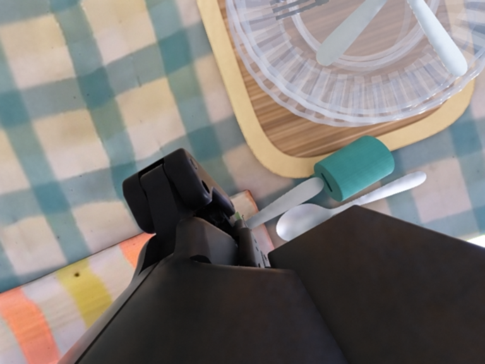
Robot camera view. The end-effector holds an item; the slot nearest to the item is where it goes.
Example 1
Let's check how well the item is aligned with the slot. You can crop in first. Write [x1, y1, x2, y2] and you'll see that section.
[240, 110, 340, 210]
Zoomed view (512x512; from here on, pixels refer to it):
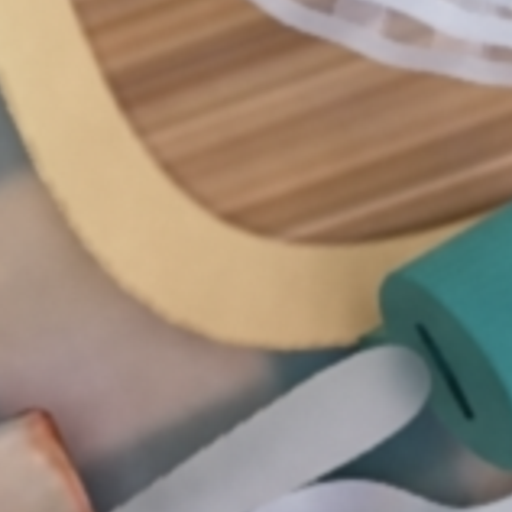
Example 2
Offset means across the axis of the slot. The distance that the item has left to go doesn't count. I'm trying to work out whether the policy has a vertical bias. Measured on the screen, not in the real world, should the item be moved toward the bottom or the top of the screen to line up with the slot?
Bottom
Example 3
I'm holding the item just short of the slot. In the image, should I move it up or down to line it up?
down
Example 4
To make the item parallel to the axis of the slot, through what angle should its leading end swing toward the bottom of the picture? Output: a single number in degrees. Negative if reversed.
0
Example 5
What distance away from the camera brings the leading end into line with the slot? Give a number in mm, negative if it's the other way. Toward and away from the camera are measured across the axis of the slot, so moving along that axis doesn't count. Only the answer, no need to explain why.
1.6
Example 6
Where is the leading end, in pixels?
[425, 364]
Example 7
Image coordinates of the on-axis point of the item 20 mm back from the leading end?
[321, 424]
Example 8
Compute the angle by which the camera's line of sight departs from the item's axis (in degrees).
71
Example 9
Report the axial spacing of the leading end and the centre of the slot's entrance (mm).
2.7
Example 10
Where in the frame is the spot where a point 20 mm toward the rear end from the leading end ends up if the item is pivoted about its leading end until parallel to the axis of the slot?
[321, 424]
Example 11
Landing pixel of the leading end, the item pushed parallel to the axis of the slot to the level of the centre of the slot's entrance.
[439, 356]
